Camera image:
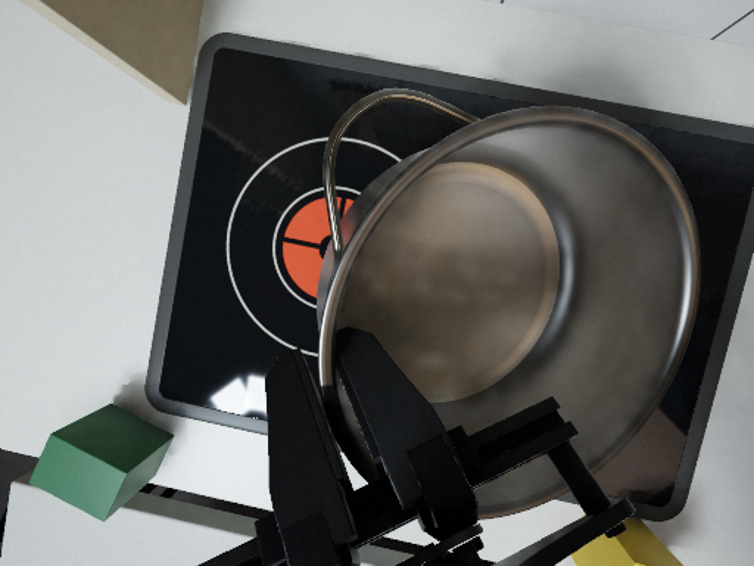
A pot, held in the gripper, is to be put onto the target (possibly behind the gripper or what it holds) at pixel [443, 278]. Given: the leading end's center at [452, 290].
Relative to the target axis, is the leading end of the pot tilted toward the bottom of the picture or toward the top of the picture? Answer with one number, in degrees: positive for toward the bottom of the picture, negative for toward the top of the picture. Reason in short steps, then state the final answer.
Leading end at [452, 290]
50 mm back along its center line: [531, 338]
If it were straight, that would be at [477, 304]
The difference has a component of 35.4 px toward the bottom of the picture
At about 3.54 px/mm, that's 35.4 / 3.54 = 10.0 mm
Its rear end leans asin(10.0 / 50) = 12° that way, so its leading end points toward the top of the picture
Answer: -12

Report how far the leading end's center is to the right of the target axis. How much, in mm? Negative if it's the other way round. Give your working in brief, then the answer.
Leading end at [452, 290], target at [443, 278]
Gap along the axis ≈ 34.3 mm
Pushed straight on, it lands at [442, 284]
Its miss has a component of 1.4 px left
Scale that way ≈ 2.07 px/mm
Offset = 1.4 / 2.07 = 0.7 mm
Answer: -0.7

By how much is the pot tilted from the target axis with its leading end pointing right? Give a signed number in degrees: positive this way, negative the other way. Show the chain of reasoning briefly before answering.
Leading end at [452, 290]
50 mm back along its center line: [531, 338]
If it were straight, that would be at [477, 304]
The difference has a component of 58.8 px right
At about 3.62 px/mm, that's 58.8 / 3.62 = 16.2 mm
Its rear end leans asin(16.2 / 50) = 19° that way, so its leading end points left
Answer: -19

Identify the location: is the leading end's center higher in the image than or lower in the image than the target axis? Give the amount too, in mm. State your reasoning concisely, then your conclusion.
Leading end at [452, 290], target at [443, 278]
Gap along the axis ≈ 34.3 mm
Pushed straight on, it lands at [442, 284]
Its miss has a component of 5.9 px toward the bottom of the picture
Scale that way ≈ 2.06 px/mm
Offset = 5.9 / 2.06 = 2.9 mm
Answer: 2.9 mm lower

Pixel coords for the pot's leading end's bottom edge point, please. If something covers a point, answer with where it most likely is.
[440, 398]
